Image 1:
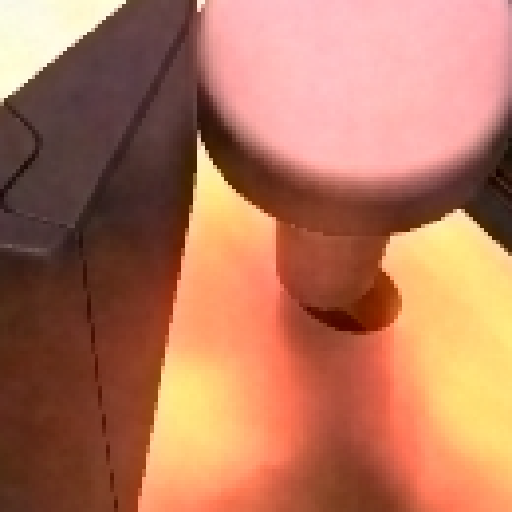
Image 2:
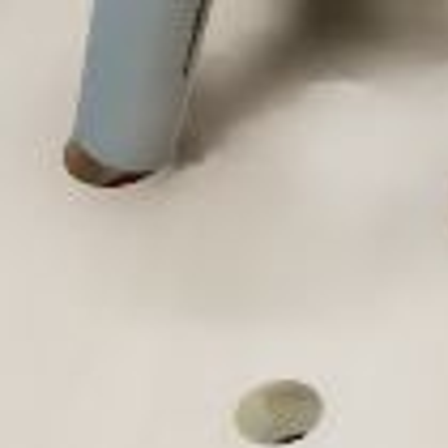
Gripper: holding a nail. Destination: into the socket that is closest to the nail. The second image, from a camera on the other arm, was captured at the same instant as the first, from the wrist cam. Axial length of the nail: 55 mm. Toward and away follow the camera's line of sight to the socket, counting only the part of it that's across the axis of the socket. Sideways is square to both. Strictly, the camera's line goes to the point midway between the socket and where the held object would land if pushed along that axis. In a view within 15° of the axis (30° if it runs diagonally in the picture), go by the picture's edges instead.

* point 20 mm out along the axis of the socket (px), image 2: (72, 44)

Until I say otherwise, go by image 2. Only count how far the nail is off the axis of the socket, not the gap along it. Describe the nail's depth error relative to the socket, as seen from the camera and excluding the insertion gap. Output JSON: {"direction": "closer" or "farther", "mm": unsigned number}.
{"direction": "closer", "mm": 4.1}
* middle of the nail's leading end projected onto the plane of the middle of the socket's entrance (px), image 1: (317, 285)
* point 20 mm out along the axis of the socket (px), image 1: (391, 187)
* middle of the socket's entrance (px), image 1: (347, 291)
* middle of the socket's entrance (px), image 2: (117, 149)
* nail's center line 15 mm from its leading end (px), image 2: (140, 60)
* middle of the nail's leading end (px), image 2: (124, 141)

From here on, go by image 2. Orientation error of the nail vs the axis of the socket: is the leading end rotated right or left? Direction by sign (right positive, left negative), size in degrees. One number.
-26

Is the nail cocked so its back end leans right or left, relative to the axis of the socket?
right
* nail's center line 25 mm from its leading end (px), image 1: (340, 182)
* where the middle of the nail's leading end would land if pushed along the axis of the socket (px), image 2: (133, 164)
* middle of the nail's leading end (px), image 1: (326, 263)

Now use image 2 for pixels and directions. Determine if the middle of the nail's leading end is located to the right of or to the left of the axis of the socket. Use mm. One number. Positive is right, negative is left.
1.4
